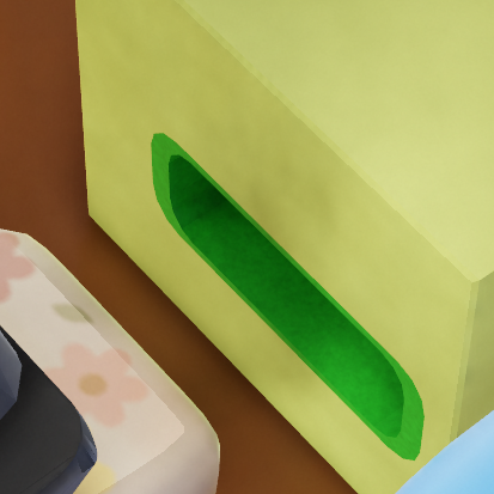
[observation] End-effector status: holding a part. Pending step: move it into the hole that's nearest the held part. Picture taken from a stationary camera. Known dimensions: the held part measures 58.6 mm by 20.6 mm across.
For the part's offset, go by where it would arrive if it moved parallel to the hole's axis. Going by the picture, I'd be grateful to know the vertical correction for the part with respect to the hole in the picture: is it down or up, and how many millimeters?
Down, 5.4 mm
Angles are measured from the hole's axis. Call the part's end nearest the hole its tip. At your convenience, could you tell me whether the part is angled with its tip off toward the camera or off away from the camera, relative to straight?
Away
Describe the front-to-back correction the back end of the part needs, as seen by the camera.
Leaning away from the camera
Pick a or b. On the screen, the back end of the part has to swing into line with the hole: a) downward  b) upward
a
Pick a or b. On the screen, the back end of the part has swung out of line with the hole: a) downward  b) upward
b
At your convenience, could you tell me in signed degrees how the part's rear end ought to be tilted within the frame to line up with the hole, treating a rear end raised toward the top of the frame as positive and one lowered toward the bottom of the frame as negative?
-3°
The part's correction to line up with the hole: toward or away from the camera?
Away
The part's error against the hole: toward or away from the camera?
Toward
